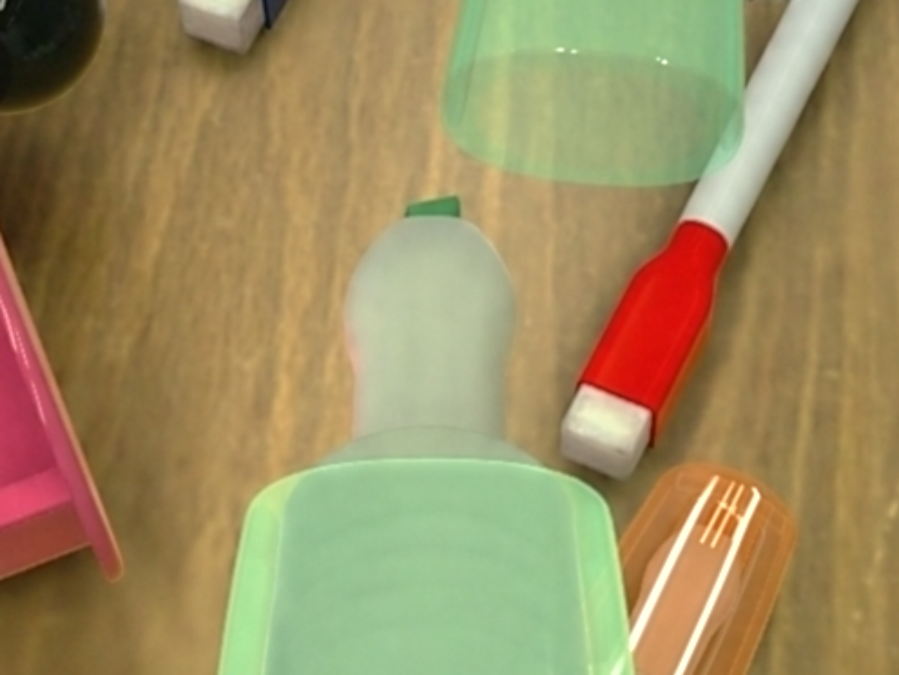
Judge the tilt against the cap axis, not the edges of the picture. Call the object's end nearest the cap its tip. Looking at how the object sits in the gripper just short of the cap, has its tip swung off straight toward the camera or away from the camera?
Its tip has swung 4° away from the camera.
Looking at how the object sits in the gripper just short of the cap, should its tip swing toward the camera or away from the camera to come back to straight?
Its tip should swing 4° toward the camera.
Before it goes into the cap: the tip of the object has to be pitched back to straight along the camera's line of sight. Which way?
Toward the lens
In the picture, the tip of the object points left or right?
left
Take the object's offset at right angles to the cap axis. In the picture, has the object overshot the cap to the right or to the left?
It has overshot to the left.
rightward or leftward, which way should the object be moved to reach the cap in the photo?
rightward
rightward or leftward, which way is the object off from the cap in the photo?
leftward
